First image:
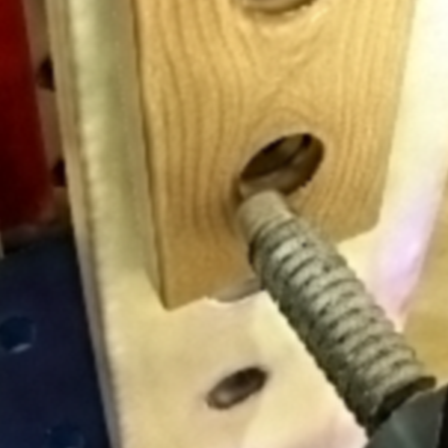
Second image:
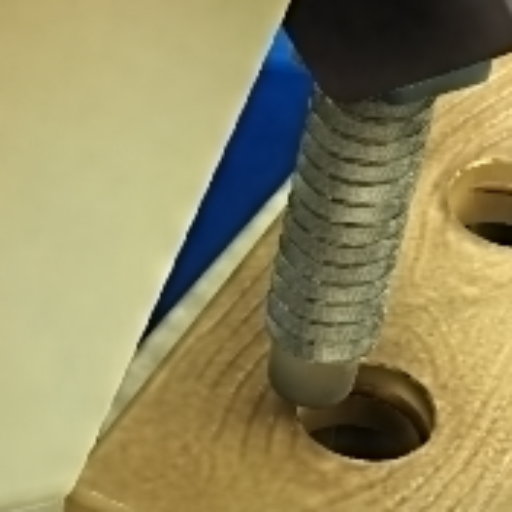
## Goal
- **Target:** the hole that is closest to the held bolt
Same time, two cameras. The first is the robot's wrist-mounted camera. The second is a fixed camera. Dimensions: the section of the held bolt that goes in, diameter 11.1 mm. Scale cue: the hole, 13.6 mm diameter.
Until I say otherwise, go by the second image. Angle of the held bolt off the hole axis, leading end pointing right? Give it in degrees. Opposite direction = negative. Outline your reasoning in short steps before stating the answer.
Leading end at (308, 382)
30 mm back along its center line: (363, 140)
If it were straight, that would be at (349, 145)
The difference has a component of 12.7 px right
At about 10.95 px/mm, that's 12.7 / 10.95 = 1.2 mm
Its rear end leans asin(1.2 / 30) = 2° that way, so its leading end points left
Final answer: -2

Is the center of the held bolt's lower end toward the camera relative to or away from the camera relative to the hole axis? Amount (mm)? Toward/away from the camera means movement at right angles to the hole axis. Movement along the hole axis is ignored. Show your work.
The second image: leading end at (308, 382), hole at (365, 409)
The first image: leading end at (257, 208), hole at (281, 169)
Let g be the gap along the axis, d the offset away from the second image's camera, and s the offset to the right in the second image
s ≈ -5.9 mm
In the second image it looks 1.5 mm out along the axis: 0.73 g + 0.69 d + 0.01 s = 1.5
In the first image it looks 2.6 mm out along the axis: 0.82 g - 0.57 d + 0.05 s = 2.6
Solving: g = 2.9 mm, d = -0.9 mm
Final answer: toward, 0.9 mm

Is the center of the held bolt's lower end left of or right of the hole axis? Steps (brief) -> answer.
Leading end at (308, 382), hole at (365, 409)
Gap along the axis ≈ 2.9 mm
Pushed straight in, it lands at (304, 404)
Its miss has a component of 61.0 px left
Scale that way ≈ 10.31 px/mm
Offset = 61.0 / 10.31 = 5.9 mm
Final answer: left

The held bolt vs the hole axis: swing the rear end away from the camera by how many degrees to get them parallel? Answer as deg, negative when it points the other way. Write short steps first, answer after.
Leading end at (308, 382)
30 mm back along its center line: (363, 140)
If it were straight, that would be at (349, 145)
The difference has a component of 7.6 px away from the camera
At about 7.0 px/mm, that's 7.6 / 7.0 = 1.1 mm
Its rear end leans asin(1.1 / 30) = 2° that way, so its leading end points toward the camera
Final answer: -2
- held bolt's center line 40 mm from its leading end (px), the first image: (410, 420)
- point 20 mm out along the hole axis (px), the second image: (394, 256)
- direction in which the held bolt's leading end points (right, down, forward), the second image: [-0.22, 0.74, 0.63]
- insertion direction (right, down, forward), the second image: [-0.18, 0.73, 0.66]
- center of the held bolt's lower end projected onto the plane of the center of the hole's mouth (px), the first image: (248, 194)
